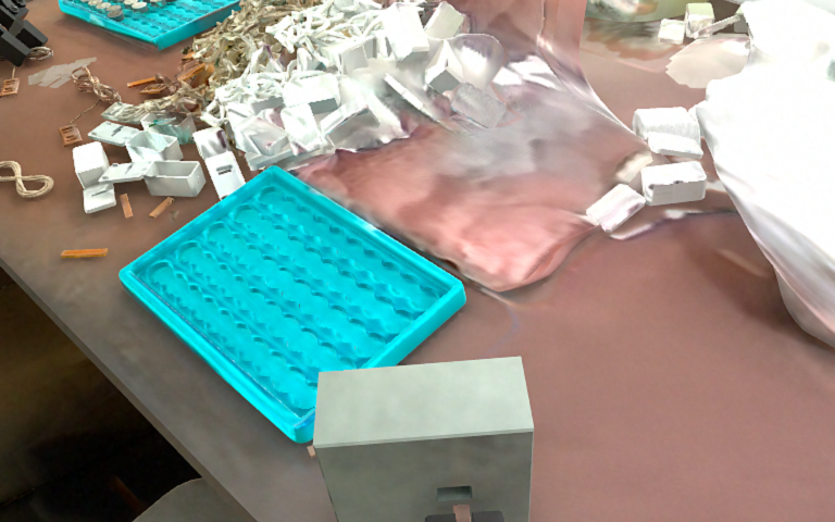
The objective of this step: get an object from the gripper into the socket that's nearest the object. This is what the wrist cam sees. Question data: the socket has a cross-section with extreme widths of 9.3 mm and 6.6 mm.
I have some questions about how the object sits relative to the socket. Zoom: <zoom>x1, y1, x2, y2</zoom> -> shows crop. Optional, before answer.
<zoom>400, 412, 510, 522</zoom>
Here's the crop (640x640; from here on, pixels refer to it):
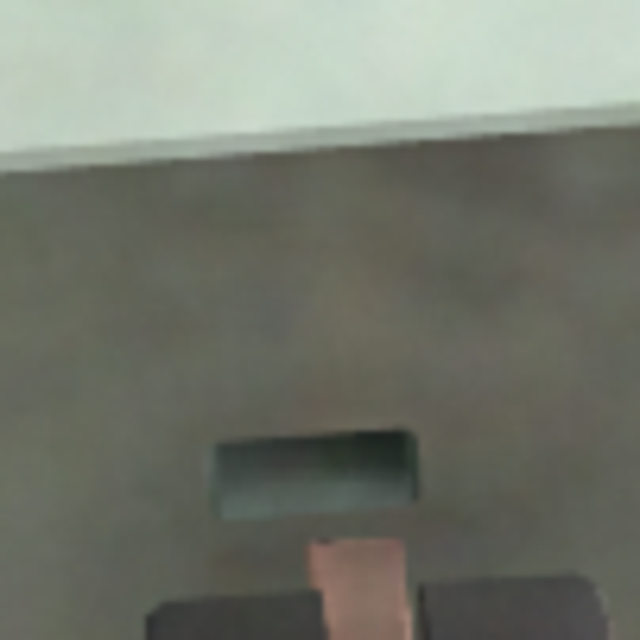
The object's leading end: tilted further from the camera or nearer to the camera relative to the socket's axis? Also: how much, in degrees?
nearer, 5.3°
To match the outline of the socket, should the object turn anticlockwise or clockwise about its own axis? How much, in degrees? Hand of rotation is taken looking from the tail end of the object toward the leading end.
Unclear from this view: somewhere between 20.0° clockwise and 10.0° anticlockwise. I'd look again from closer, or from another side.
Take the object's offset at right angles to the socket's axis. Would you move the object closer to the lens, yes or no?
Yes
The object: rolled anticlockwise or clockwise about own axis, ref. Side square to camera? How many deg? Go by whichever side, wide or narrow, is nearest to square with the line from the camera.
Can't tell exactly from this view: somewhere between 22.0° clockwise and 8.0° anticlockwise. A closer look or another angle would help.
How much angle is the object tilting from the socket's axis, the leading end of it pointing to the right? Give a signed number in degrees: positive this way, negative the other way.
+0.4
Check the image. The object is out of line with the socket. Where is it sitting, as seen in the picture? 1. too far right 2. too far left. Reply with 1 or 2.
1
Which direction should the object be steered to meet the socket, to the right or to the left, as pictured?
It should be steered to the left.
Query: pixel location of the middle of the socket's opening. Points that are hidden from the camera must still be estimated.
(312, 474)
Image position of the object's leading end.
(353, 545)
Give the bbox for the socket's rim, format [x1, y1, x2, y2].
[201, 427, 421, 521]
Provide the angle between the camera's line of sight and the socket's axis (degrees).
60.5°
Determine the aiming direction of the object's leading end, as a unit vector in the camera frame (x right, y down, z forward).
[-0.04, -0.74, 0.67]
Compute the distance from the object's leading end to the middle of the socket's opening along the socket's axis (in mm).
1.4 mm
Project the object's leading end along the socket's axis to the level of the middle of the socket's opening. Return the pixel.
(351, 516)
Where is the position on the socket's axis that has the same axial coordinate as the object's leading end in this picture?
(315, 503)
